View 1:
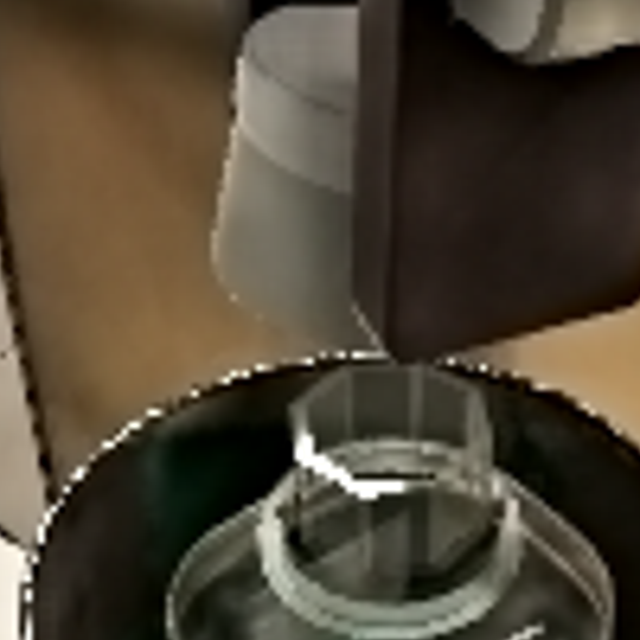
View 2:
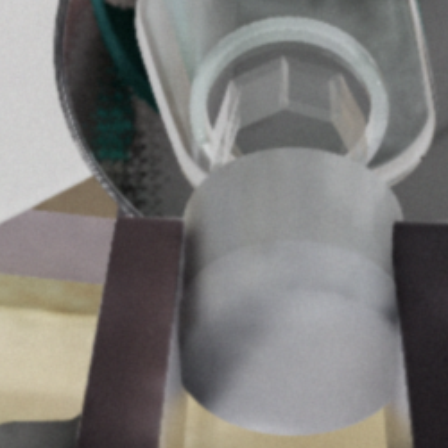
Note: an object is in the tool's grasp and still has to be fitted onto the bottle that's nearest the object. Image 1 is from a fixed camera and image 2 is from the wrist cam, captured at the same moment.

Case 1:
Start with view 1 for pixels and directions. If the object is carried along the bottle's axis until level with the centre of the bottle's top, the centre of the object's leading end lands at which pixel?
(358, 429)
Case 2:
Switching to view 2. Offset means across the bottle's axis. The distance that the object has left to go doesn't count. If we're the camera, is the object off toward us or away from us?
toward us
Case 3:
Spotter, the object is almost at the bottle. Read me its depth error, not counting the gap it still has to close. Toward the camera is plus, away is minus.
+2.8 mm
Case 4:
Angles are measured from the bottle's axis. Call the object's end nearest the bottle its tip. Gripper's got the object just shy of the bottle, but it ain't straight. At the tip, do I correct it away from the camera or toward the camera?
Away
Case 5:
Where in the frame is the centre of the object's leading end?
(293, 226)
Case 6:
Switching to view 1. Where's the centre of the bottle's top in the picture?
(390, 422)
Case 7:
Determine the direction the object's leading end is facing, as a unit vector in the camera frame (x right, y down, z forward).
[-0.14, 0.80, 0.58]
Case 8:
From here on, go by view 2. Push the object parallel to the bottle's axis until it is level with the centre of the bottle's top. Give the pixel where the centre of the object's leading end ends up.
(292, 146)
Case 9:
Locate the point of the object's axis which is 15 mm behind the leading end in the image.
(292, 335)
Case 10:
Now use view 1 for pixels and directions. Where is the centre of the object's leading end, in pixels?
(354, 272)
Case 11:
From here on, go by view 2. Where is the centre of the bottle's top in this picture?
(289, 167)
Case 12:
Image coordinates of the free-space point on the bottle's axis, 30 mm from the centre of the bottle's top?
(289, 323)
